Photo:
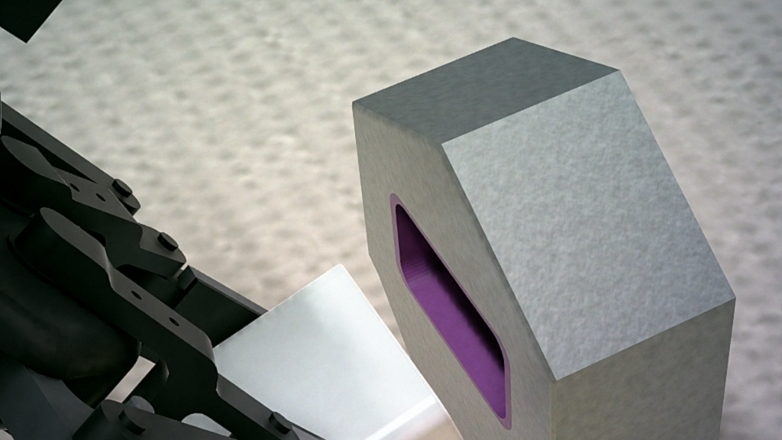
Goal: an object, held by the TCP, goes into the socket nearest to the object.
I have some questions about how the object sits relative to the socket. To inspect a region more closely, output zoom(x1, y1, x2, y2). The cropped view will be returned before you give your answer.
zoom(200, 30, 590, 420)
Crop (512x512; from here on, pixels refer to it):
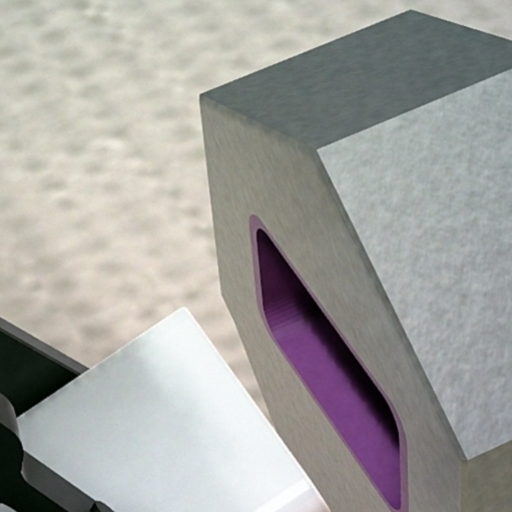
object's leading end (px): (270, 430)
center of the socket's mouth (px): (327, 367)
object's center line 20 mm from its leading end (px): (172, 496)
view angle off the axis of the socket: 74°
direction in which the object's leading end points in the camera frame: [0.83, -0.56, 0.08]
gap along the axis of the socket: 14 mm
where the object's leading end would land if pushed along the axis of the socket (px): (344, 397)
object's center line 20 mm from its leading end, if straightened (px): (165, 477)
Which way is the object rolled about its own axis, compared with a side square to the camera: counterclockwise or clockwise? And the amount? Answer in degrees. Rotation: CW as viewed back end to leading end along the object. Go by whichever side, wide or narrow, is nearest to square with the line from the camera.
counterclockwise, 34°
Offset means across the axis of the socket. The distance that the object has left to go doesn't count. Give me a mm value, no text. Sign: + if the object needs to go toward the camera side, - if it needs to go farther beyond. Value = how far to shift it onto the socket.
-2
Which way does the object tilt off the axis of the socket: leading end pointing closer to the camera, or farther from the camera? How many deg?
closer, 11°
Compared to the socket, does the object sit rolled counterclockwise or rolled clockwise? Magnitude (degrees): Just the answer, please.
0°
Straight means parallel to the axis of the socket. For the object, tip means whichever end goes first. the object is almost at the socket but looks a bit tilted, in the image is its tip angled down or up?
its tip is angled up.
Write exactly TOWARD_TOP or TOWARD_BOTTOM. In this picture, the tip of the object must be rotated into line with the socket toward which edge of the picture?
TOWARD_BOTTOM
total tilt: 15°
